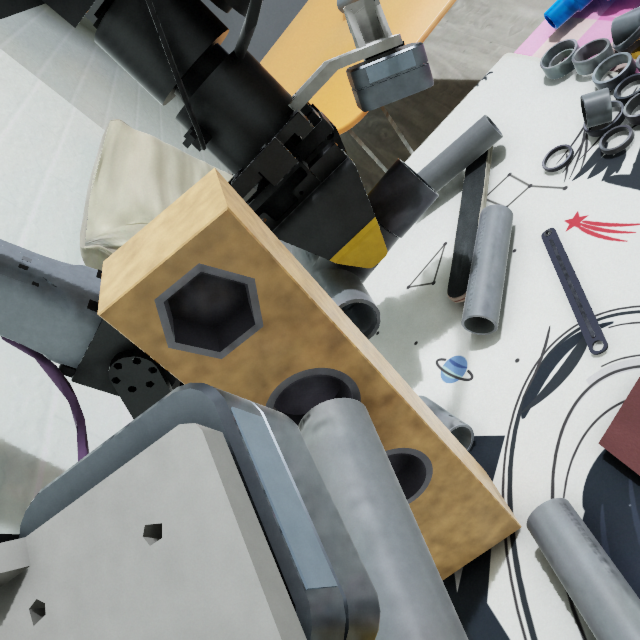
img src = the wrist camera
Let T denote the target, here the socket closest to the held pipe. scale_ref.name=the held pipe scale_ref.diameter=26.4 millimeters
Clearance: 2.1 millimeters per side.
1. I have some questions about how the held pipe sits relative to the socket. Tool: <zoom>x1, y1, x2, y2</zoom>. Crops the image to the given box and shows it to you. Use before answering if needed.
<zoom>200, 280, 540, 620</zoom>
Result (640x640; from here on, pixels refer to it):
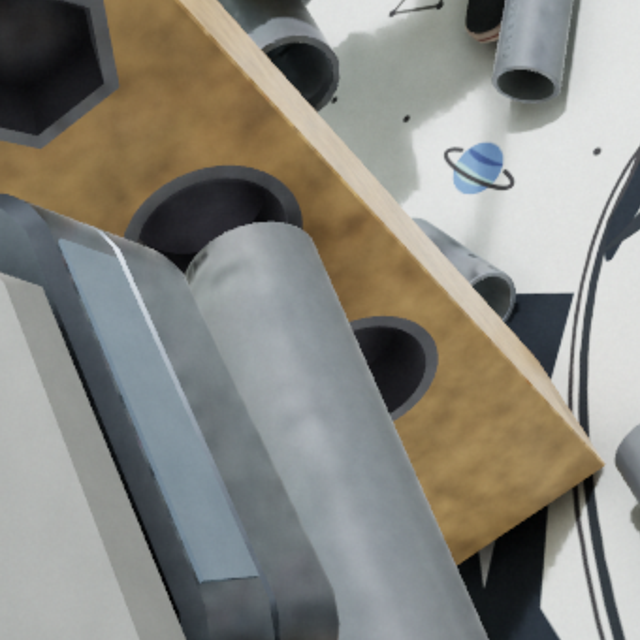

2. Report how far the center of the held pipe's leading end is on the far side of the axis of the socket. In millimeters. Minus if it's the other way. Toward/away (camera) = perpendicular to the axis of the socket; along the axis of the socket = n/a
+2.6

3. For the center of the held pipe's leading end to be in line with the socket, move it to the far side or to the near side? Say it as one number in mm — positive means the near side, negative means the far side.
+2.6

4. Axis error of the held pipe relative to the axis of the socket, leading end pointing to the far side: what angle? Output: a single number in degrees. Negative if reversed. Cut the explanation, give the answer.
-9

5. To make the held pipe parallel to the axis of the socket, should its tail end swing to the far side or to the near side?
Near side
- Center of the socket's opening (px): (213, 242)
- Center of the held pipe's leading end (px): (250, 269)
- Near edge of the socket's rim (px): (191, 184)
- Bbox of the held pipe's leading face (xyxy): [183, 220, 315, 314]
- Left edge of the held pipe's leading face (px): (185, 294)
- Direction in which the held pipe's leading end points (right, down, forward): [-0.27, -0.62, 0.73]
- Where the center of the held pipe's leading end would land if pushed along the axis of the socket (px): (239, 242)
